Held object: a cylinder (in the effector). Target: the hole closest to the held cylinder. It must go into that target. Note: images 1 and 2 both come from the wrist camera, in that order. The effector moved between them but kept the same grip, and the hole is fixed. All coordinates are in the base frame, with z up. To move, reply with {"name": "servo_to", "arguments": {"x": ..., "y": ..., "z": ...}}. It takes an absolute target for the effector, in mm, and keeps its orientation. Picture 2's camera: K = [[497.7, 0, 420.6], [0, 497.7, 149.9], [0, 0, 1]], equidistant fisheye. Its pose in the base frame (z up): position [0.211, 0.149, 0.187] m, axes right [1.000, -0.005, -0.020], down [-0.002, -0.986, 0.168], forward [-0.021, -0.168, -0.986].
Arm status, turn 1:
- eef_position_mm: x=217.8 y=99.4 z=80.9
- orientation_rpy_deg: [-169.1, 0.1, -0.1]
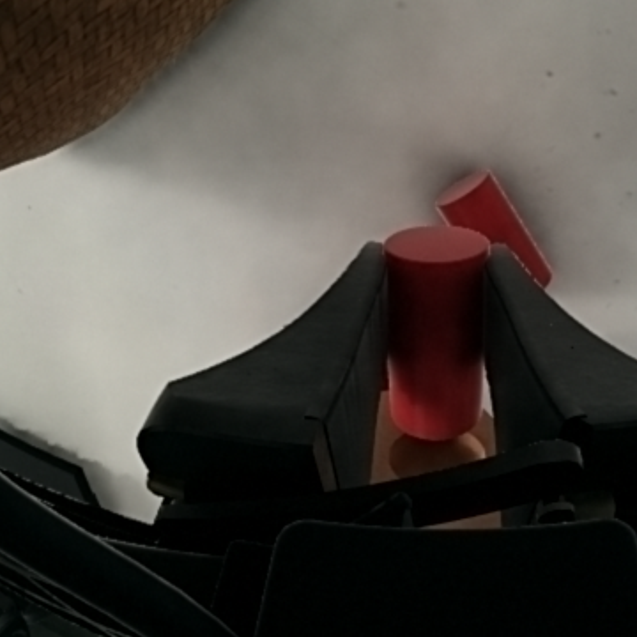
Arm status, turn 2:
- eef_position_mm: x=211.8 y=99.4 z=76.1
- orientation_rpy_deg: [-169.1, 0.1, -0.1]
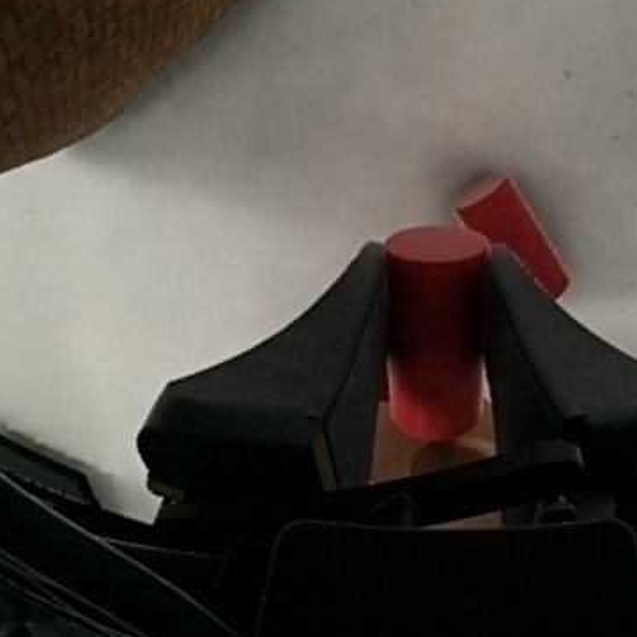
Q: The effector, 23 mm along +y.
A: {"name": "servo_to", "arguments": {"x": 211.8, "y": 122.4, "z": 76.1}}
